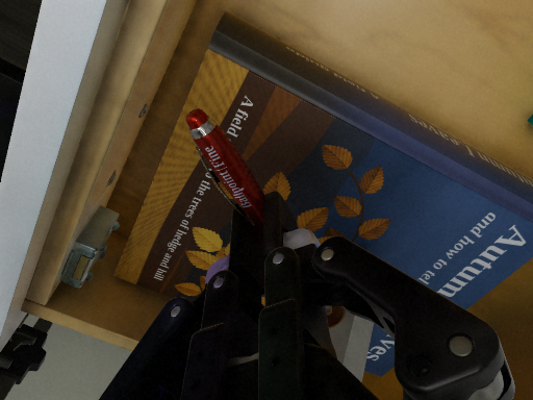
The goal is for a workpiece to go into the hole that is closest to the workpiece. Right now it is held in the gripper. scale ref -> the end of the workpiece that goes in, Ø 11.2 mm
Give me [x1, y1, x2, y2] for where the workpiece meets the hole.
[280, 270, 390, 380]
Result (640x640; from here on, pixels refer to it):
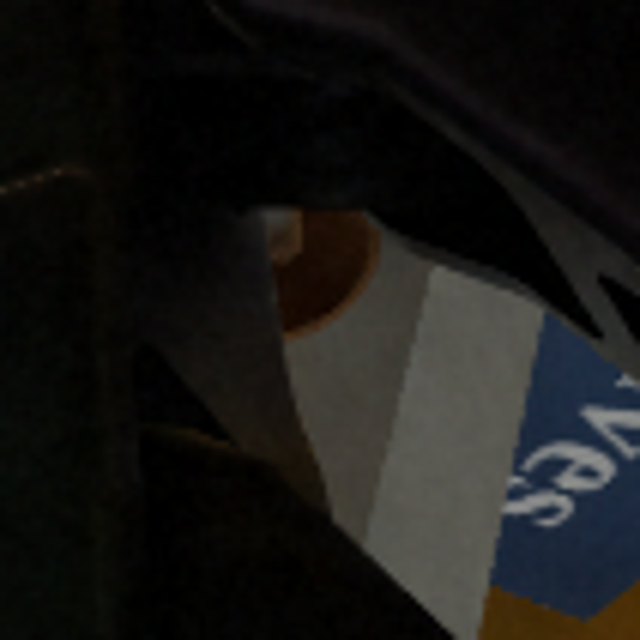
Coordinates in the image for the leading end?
(284, 246)
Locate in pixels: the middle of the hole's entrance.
(288, 257)
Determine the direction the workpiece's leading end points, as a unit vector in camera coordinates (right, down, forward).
[0.46, 0.70, 0.54]
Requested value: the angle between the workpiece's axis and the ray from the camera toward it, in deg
39
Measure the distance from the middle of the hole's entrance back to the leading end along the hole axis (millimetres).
3.5
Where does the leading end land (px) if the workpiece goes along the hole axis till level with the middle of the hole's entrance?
(299, 268)
